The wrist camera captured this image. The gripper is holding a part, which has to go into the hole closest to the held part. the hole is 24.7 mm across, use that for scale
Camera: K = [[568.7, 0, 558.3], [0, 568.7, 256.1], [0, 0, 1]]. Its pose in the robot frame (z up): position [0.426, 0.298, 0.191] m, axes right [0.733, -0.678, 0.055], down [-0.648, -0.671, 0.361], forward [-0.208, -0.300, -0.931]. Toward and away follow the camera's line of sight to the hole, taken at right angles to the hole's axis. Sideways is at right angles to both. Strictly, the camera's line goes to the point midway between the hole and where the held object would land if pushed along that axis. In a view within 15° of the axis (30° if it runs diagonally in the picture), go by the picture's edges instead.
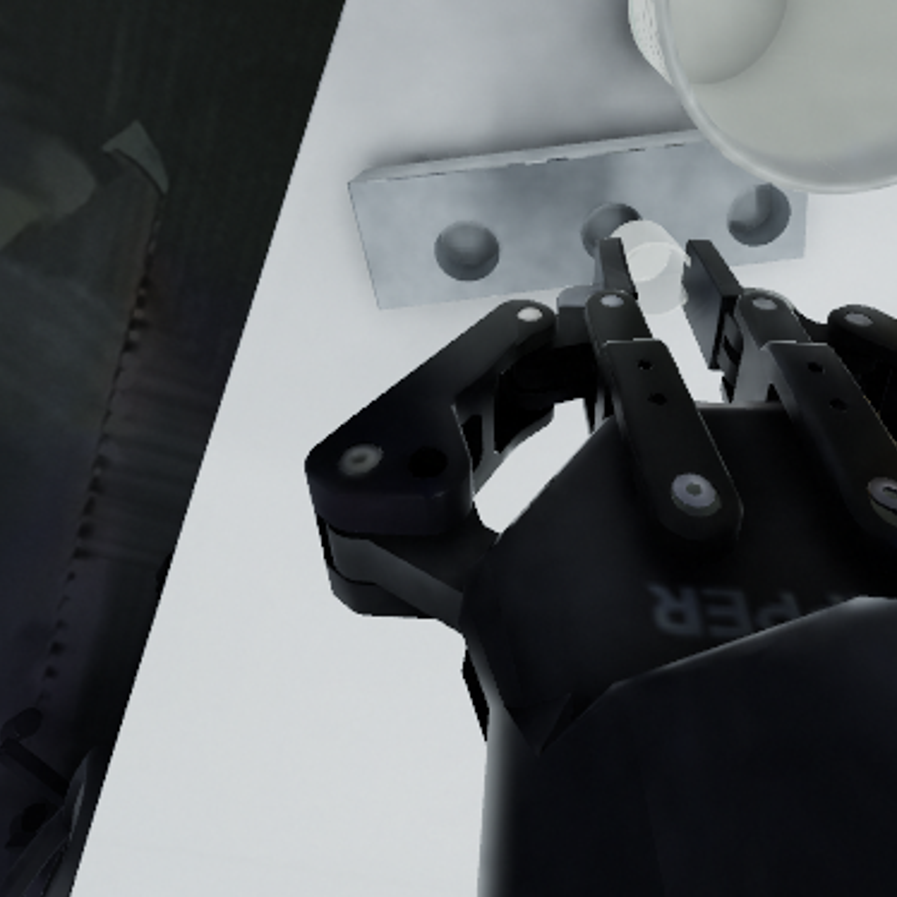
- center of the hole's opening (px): [613, 234]
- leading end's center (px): [639, 251]
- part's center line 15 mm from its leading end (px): [646, 265]
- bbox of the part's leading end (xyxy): [605, 219, 672, 282]
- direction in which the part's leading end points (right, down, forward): [-0.02, -0.30, 0.95]
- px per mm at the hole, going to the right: 2.6
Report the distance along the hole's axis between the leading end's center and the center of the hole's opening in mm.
Can't tell exactly from this far: about 20 to 43 mm. A closer look would settle it.
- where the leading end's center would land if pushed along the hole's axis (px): [626, 227]
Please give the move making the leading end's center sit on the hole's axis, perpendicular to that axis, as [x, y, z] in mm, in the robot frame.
[-5.3, 1.3, 0.0]
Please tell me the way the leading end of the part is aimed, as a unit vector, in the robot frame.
[-0.02, -0.07, -1.00]
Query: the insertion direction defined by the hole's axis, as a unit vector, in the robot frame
[0.00, 0.00, -1.00]
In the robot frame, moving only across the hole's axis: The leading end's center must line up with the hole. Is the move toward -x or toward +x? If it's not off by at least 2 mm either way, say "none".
-x
